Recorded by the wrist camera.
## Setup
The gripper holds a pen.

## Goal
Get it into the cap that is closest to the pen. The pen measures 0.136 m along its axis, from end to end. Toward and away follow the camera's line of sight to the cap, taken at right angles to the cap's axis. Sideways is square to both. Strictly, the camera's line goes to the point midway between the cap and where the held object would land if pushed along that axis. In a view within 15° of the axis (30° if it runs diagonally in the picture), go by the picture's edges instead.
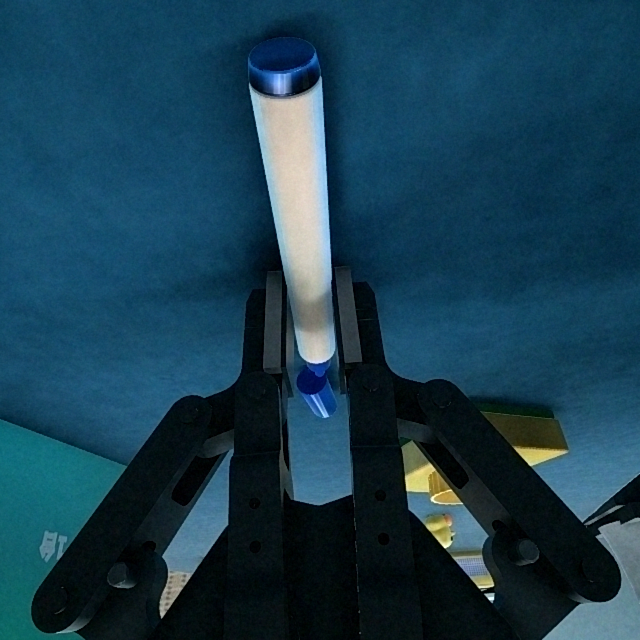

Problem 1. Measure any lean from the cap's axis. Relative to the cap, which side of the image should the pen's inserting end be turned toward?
Right
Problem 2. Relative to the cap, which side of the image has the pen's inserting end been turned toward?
Left
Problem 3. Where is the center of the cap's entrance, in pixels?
(311, 380)
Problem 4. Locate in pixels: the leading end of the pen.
(319, 372)
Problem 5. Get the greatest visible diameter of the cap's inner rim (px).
29 px
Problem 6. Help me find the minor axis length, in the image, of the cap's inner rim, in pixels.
25 px
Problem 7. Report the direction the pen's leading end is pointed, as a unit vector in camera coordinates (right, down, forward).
[0.05, 0.55, 0.83]
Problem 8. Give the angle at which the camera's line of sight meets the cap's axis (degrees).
28.6 deg
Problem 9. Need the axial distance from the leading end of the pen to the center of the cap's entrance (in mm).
6.5 mm
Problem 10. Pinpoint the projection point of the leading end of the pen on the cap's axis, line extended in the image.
(308, 374)
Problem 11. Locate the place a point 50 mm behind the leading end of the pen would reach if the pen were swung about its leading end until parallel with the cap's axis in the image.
(290, 310)
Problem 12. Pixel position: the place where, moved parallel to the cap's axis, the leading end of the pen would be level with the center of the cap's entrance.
(322, 379)
